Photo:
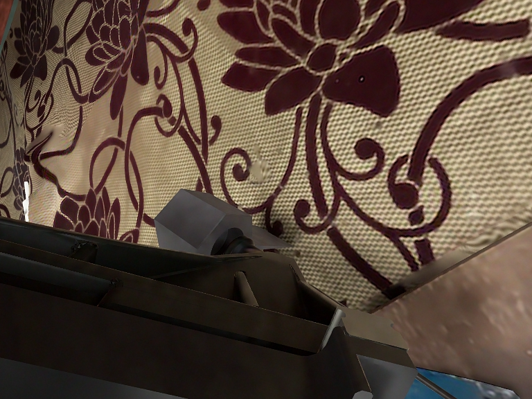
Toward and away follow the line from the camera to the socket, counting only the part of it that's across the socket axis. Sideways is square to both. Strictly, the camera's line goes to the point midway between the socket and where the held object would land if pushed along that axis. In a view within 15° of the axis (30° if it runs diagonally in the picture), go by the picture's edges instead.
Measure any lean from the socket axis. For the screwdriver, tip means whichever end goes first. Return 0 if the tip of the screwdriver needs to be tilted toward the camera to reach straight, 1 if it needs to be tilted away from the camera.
1
